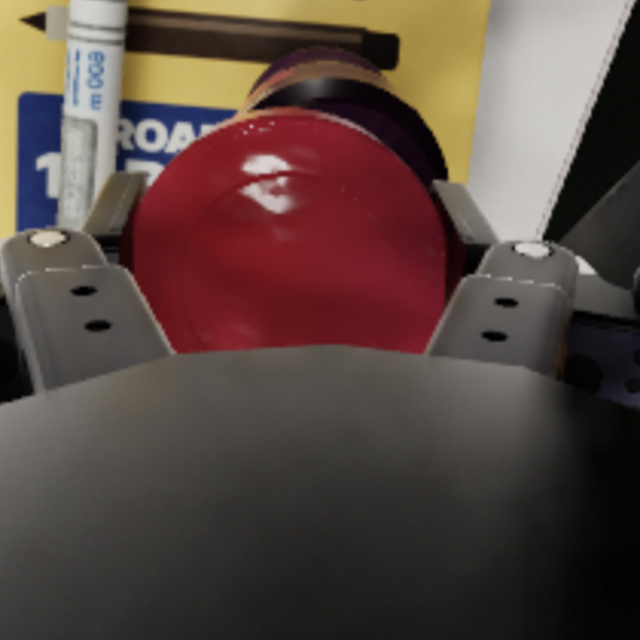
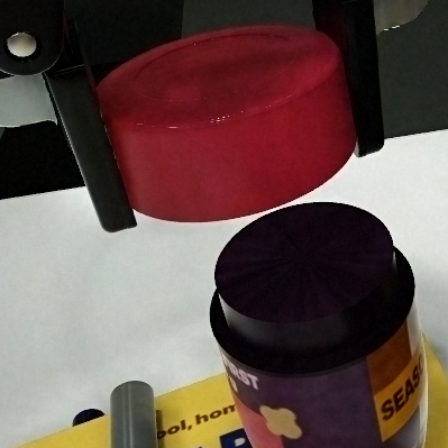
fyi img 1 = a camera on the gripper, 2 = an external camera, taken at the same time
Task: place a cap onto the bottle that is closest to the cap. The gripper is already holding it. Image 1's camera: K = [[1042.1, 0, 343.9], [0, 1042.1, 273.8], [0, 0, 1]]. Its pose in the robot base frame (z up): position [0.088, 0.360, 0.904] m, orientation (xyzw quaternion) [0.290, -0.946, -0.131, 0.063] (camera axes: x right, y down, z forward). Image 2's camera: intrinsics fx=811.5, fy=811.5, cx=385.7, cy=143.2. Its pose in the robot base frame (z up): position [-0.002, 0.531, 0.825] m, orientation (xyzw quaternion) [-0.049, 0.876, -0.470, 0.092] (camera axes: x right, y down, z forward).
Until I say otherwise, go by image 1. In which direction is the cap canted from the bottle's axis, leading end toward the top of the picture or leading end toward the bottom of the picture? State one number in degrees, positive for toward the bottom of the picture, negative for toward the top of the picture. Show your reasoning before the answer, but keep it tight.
Leading end at (287, 256)
20 mm back along its center line: (288, 281)
If it were straight, that would be at (286, 292)
The difference has a component of 11.3 px toward the top of the picture
At about 6.39 px/mm, that's 11.3 / 6.39 = 1.8 mm
Its rear end leans asin(1.8 / 20) = 5° that way, so its leading end points toward the bottom of the picture
Answer: 5
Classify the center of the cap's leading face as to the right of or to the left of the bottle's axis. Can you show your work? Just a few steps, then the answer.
Leading end at (287, 256), bottle at (333, 210)
Gap along the axis ≈ 32.1 mm
Pushed straight on, it lands at (289, 213)
Its miss has a component of 44.5 px to the left
Scale that way ≈ 5.06 px/mm
Offset = 44.5 / 5.06 = 8.8 mm
Answer: Left
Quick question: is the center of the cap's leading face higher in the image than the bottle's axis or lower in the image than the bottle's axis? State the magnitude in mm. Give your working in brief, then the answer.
Leading end at (287, 256), bottle at (333, 210)
Gap along the axis ≈ 32.1 mm
Pushed straight on, it lands at (289, 213)
Its miss has a component of 2.5 px toward the bottom of the picture
Scale that way ≈ 4.94 px/mm
Offset = 2.5 / 4.94 = 0.5 mm
Answer: 0.5 mm lower
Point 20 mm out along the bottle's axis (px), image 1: (337, 235)
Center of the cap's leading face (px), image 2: (239, 156)
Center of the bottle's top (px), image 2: (304, 256)
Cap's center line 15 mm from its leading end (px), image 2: (222, 91)
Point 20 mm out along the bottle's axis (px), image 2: (288, 187)
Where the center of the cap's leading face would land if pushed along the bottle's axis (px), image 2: (269, 271)
